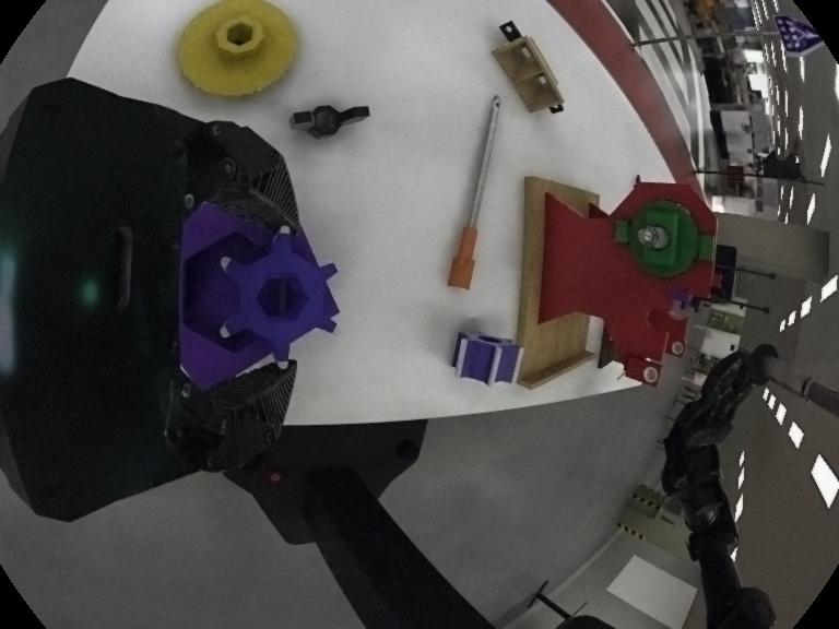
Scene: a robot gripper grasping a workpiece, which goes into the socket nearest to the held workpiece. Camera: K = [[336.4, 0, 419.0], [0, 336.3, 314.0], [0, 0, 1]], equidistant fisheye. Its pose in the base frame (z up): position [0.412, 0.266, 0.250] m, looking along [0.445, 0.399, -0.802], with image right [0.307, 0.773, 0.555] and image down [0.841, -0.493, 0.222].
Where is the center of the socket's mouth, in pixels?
x=234, y=293
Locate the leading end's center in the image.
x=274, y=297
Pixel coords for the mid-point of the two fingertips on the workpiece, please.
x=296, y=297
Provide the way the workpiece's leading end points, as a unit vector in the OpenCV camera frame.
[-0.51, -0.05, 0.86]
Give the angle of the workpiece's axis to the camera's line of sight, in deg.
6°
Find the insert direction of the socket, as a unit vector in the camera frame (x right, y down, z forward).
[-0.56, -0.22, 0.80]
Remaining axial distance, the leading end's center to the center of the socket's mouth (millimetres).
Hard to tell from nearly end-on: probably 1 to 23 mm. A side view would help.
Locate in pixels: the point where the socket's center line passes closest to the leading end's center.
x=235, y=296
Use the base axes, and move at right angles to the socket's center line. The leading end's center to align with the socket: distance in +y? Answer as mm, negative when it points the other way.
-20.7
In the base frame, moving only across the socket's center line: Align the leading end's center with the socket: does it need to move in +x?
no
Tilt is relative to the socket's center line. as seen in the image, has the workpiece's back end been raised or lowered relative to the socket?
it's been raised.
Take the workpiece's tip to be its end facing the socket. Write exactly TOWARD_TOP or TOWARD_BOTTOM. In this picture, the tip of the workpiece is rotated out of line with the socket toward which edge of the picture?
TOWARD_BOTTOM
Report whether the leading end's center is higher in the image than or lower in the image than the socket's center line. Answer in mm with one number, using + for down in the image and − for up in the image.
+3.8
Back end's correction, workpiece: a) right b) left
a
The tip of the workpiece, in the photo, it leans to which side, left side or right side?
right
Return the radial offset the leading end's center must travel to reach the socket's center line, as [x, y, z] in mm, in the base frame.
[-12.3, -20.7, 0.0]
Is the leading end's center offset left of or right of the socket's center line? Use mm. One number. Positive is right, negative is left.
+23.8
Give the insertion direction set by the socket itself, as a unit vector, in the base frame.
[0.00, 0.00, -1.00]
